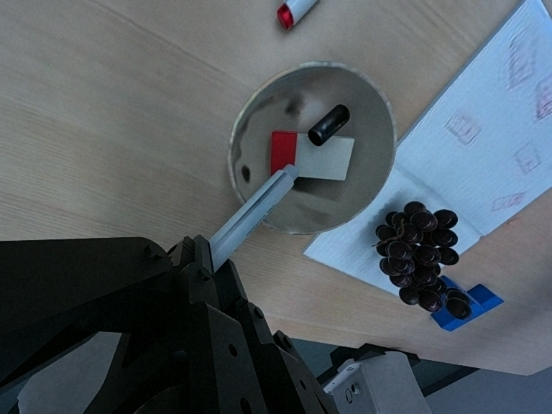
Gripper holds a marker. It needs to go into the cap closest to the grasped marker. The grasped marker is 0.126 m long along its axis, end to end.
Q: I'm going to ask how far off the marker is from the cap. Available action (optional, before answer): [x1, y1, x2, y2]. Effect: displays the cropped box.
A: [240, 120, 360, 240]
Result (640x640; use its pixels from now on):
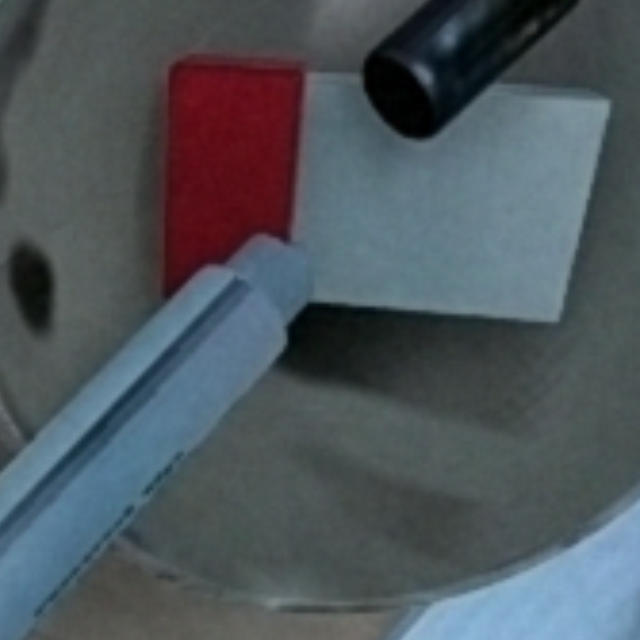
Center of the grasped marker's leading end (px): (303, 244)
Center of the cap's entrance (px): (397, 99)
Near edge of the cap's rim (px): (416, 80)
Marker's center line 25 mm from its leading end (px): (186, 370)
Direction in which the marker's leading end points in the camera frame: [0.63, -0.71, 0.32]
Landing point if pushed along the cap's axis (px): (431, 127)
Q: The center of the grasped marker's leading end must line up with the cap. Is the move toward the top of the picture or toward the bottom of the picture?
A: Up
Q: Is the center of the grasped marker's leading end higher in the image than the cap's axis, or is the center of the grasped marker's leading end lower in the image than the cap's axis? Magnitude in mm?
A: 5.9 mm lower
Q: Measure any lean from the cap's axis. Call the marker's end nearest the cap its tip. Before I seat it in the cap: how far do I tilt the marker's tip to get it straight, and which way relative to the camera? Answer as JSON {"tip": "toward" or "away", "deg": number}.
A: {"tip": "toward", "deg": 12}
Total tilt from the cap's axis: 12°
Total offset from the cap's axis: 6.3 mm
